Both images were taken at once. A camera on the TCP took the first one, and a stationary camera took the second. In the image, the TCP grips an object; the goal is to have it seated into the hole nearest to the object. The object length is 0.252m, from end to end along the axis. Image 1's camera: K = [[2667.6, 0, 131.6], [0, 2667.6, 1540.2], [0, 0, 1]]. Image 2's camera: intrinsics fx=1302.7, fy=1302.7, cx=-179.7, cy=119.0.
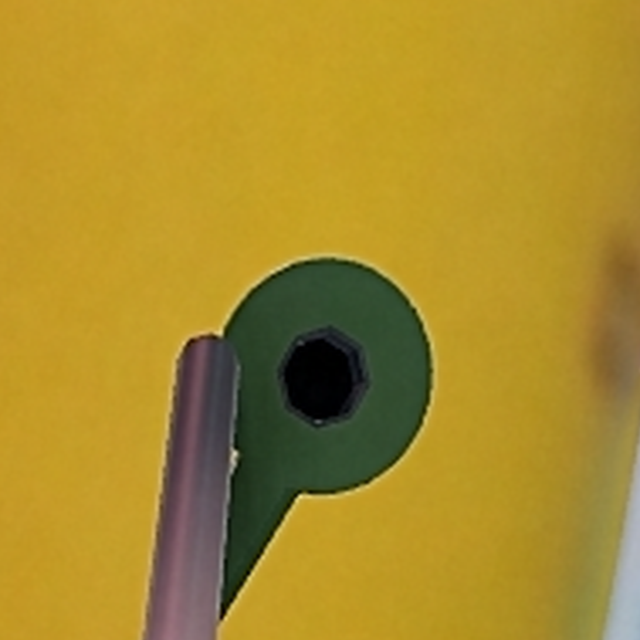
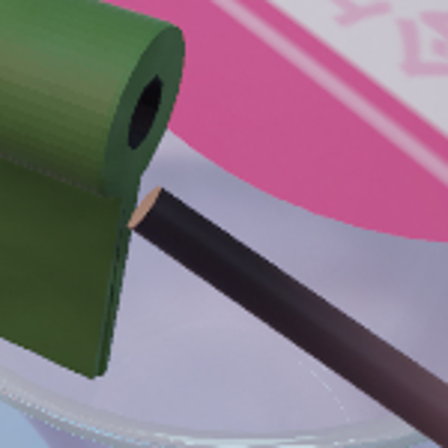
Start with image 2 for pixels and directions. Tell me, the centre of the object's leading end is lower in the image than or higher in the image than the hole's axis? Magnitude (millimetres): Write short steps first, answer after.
Leading end at [144, 207], hole at [145, 113]
Gap along the axis ≈ 4.3 mm
Pushed straight in, it lands at [99, 189]
Its miss has a component of 87.6 px toward the bottom of the picture
Scale that way ≈ 11.0 px/mm
Offset = 87.6 / 11.0 = 8.0 mm
Answer: 8.0 mm lower
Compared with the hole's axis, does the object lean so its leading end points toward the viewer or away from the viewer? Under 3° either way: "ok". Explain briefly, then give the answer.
If it were straight, the object would be seen about 75° from end-on
It's seen about 102° from end-on
Its tail end leans 102 - 75 = 27° away from the viewer, so its leading end points toward the viewer
Answer: Toward
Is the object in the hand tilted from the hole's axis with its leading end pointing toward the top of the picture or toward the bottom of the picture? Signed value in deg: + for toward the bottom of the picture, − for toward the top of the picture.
-15
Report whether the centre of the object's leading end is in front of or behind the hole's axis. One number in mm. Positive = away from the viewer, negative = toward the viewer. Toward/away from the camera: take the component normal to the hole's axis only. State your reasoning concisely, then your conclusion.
Leading end at [144, 207], hole at [145, 113]
Gap along the axis ≈ 4.3 mm
Pushed straight in, it lands at [99, 189]
Its miss has a component of 15.0 px toward the viewer
Scale that way ≈ 3.29 px/mm
Offset = 15.0 / 3.29 = 4.6 mm
Answer: -4.6
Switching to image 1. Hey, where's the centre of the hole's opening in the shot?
[323, 377]
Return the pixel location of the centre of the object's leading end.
[208, 362]
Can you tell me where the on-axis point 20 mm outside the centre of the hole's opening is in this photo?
[336, 373]
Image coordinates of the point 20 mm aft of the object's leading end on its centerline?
[193, 510]
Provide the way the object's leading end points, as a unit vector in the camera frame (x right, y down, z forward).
[0.07, -0.80, 0.60]
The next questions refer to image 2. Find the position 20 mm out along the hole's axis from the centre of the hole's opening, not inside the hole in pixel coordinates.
[364, 189]
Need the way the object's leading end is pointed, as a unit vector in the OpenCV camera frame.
[-0.82, -0.57, 0.03]
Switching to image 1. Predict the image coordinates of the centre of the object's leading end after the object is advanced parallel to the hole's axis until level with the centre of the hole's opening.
[208, 363]
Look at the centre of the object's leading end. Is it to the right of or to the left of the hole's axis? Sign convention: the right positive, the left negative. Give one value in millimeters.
-9.1
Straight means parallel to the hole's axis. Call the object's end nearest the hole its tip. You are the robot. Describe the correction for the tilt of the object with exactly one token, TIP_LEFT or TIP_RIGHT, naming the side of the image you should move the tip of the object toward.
TIP_LEFT
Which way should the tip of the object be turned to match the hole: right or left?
Left
